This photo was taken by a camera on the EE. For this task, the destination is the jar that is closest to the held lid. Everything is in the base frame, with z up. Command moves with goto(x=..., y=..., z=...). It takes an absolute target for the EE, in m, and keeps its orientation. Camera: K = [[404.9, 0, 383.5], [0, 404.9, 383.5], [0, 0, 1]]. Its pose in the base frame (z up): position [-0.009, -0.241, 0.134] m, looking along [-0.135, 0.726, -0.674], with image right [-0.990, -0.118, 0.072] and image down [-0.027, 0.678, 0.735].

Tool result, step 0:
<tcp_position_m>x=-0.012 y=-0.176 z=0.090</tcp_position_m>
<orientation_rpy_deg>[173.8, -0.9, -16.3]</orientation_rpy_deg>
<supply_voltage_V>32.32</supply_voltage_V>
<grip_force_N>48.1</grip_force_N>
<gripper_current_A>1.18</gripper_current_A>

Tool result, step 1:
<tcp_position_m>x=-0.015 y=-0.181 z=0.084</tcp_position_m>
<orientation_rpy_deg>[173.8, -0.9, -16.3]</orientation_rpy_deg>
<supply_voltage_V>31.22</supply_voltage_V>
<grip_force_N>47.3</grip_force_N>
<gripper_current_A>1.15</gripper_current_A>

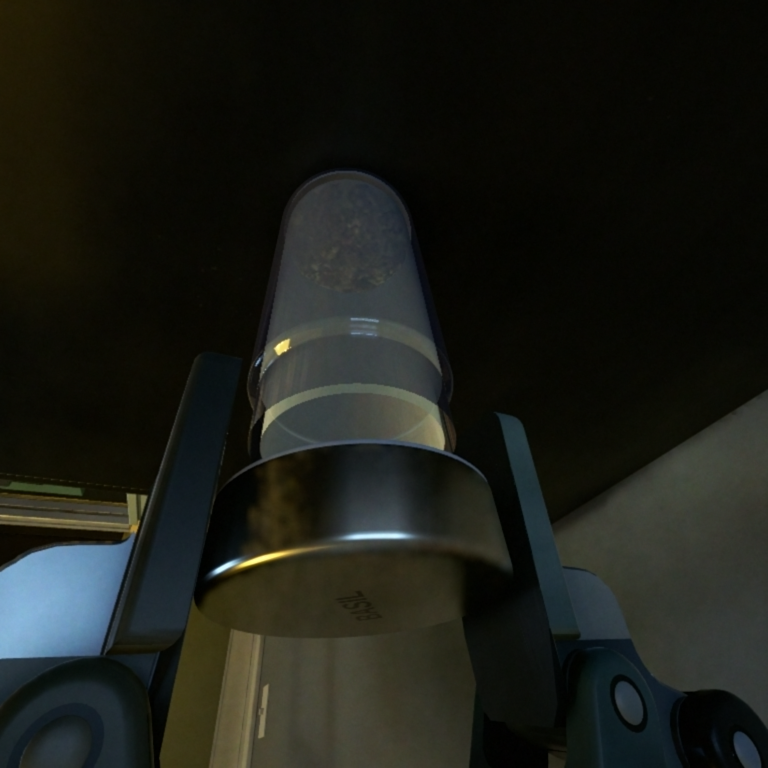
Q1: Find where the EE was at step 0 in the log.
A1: x=-0.012 y=-0.176 z=0.090
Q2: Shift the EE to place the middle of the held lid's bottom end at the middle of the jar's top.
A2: goto(x=-0.015, y=-0.179, z=0.058)
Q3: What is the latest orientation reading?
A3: [173.8, -0.9, -16.3]
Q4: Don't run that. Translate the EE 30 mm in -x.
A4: goto(x=-0.045, y=-0.181, z=0.084)
